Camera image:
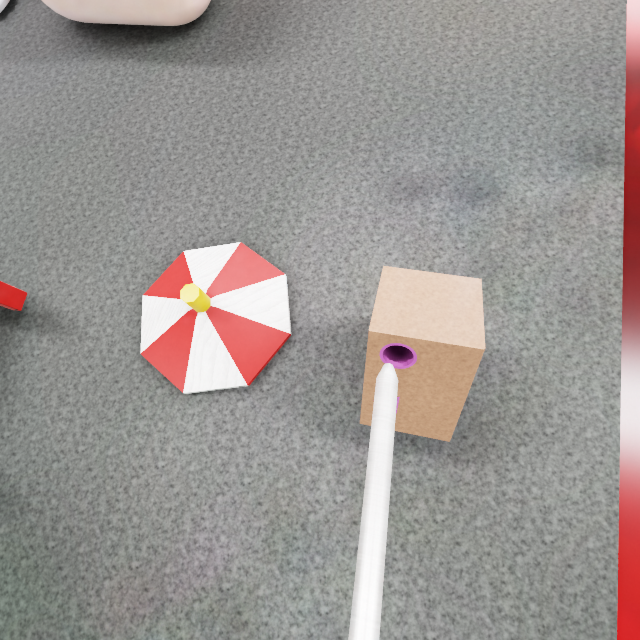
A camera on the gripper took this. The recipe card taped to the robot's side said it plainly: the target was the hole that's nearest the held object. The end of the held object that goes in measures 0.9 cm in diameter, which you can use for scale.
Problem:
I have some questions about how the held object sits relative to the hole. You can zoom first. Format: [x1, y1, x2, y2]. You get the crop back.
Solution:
[320, 280, 490, 450]
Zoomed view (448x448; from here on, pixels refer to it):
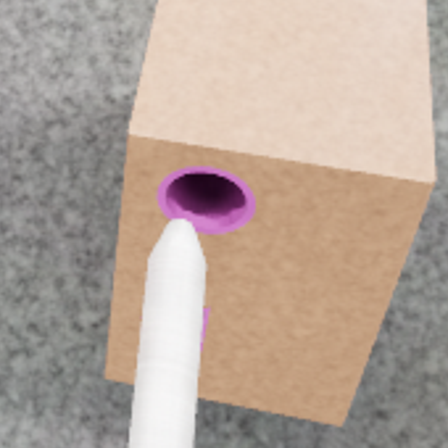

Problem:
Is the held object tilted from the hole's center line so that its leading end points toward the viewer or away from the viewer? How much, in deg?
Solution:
toward, 11.2°

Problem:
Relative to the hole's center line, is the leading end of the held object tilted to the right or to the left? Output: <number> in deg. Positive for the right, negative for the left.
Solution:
-3.4

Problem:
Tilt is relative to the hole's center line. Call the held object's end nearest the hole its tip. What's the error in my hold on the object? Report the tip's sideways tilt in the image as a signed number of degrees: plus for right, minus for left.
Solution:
-3.4°

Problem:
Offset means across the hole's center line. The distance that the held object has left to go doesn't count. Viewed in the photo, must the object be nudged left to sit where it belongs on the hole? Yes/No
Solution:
No

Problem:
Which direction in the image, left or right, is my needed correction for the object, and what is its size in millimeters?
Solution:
Right, 3.5 mm

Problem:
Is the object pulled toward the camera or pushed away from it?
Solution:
pulled

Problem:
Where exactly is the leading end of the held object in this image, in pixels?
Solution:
(180, 224)

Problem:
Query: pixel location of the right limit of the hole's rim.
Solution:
(246, 207)

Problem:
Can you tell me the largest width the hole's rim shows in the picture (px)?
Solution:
83 px

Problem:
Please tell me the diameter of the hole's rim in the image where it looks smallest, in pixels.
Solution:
55 px

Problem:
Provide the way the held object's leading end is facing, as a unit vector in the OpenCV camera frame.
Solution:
[0.17, -0.80, 0.57]

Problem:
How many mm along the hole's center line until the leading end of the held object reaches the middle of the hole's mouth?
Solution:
13.0 mm

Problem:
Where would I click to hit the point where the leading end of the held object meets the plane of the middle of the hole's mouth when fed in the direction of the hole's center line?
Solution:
(190, 167)
